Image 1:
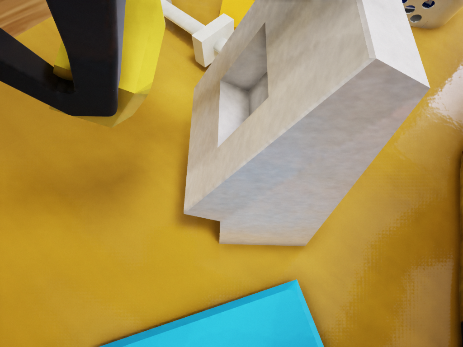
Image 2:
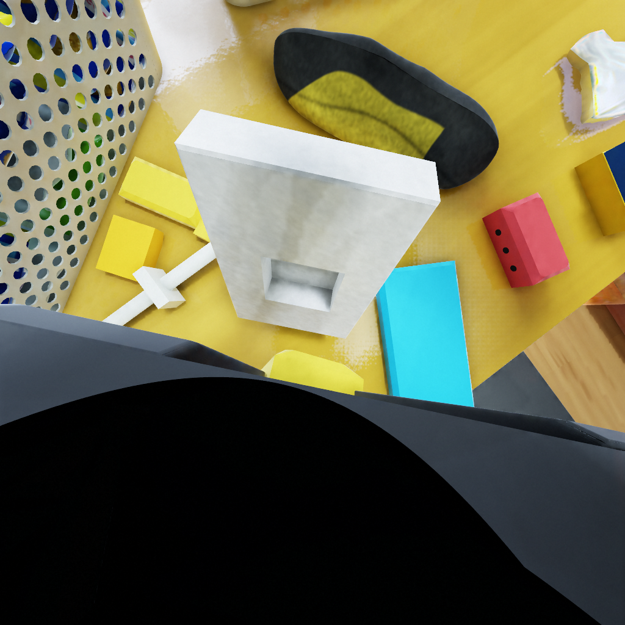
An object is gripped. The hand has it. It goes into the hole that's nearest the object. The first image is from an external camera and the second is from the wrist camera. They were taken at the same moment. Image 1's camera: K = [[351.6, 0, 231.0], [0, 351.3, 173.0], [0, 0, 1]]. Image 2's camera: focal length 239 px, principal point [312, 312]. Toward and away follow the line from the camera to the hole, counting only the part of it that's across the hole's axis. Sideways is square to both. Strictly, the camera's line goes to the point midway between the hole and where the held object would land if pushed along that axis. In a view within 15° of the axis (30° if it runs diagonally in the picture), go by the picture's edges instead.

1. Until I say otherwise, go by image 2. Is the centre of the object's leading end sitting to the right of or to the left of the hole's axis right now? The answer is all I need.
right
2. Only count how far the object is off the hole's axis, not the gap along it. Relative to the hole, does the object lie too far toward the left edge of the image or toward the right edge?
It lies too far toward the right edge.
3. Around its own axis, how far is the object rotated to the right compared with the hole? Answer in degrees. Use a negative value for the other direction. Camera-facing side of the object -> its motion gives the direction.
+14
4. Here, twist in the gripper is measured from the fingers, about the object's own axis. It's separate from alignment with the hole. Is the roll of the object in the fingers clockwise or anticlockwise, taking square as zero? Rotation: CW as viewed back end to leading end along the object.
clockwise
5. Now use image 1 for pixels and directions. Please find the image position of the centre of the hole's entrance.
[240, 87]
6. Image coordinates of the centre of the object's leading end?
[147, 71]
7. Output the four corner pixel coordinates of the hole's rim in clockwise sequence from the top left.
[265, 21], [268, 97], [217, 147], [220, 80]
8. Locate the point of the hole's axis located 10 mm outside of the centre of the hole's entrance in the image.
[216, 77]
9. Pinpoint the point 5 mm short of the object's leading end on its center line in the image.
[132, 65]
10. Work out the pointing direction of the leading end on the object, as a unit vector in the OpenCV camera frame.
[0.86, 0.25, 0.43]
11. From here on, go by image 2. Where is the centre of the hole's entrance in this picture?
[299, 288]
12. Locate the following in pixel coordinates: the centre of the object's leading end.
[307, 364]
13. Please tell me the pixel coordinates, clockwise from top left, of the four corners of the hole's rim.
[260, 256], [345, 273], [329, 312], [265, 299]
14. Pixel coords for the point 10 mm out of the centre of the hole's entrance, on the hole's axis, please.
[295, 306]
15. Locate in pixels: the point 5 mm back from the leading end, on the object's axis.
[305, 377]
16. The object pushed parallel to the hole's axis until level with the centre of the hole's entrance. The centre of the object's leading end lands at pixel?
[320, 291]
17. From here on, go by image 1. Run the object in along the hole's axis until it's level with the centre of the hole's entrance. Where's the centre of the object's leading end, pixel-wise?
[240, 106]
